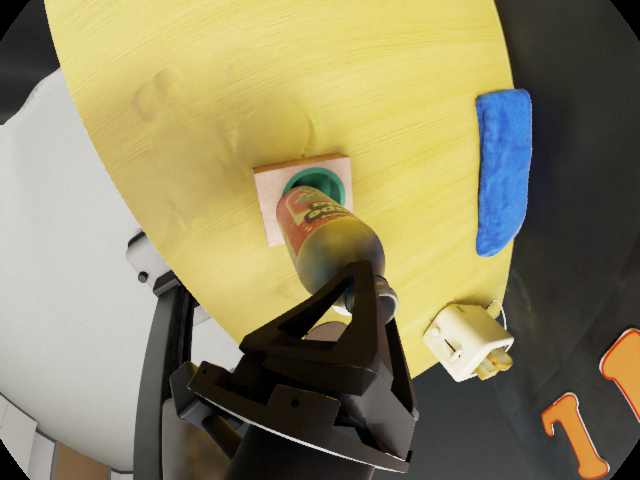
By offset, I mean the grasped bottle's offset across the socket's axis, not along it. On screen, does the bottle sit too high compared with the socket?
No
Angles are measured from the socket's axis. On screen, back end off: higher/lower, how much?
Higher, 5°
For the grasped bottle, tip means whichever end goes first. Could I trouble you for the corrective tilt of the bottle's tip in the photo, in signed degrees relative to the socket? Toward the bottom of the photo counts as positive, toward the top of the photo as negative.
-5°
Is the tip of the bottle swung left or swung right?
It's swung right.
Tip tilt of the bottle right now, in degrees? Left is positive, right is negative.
-3°
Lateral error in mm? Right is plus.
-16.1 mm
